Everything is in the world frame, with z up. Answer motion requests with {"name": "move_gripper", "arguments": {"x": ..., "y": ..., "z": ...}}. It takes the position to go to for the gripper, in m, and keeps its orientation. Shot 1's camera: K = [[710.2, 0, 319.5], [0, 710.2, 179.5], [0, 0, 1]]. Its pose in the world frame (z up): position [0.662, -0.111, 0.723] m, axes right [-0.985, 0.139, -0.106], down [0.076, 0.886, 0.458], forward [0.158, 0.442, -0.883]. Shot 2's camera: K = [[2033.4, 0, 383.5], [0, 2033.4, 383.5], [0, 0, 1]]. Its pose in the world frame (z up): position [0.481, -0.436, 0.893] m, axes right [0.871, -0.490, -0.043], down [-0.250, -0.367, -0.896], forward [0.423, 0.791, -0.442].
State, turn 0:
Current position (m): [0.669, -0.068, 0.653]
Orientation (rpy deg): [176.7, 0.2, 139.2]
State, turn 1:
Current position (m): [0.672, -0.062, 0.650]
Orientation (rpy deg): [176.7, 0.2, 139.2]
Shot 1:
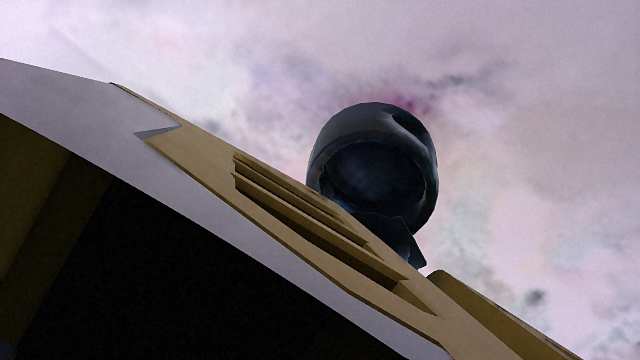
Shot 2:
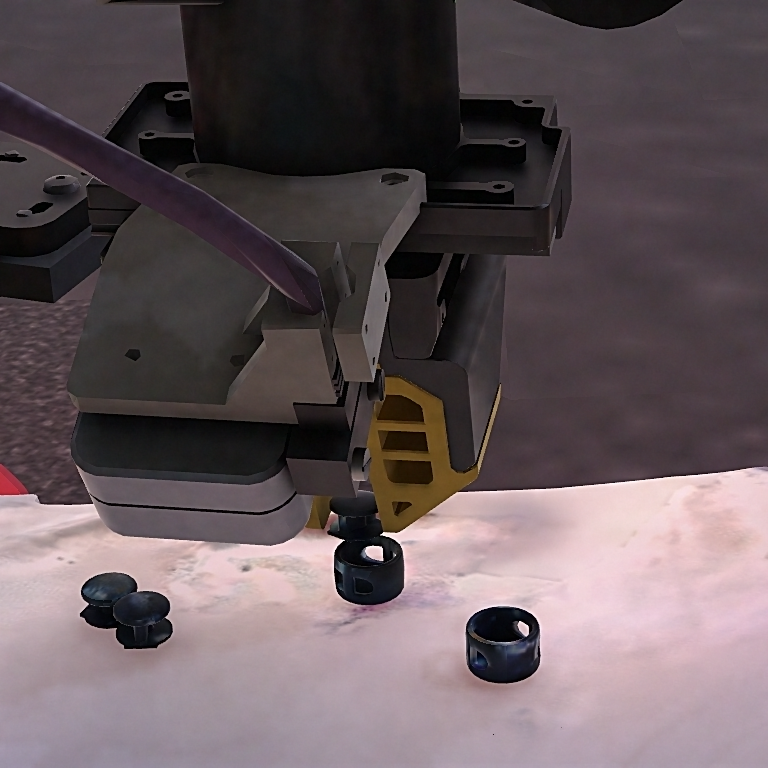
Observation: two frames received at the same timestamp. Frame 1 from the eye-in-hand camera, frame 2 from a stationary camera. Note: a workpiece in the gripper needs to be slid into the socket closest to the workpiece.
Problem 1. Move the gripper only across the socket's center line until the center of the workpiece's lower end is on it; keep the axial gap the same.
{"name": "move_gripper", "arguments": {"x": 0.671, "y": -0.070, "z": 0.650}}

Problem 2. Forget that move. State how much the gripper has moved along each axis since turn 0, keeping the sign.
[0.003, 0.006, -0.003]

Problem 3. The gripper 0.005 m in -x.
{"name": "move_gripper", "arguments": {"x": 0.667, "y": -0.062, "z": 0.650}}
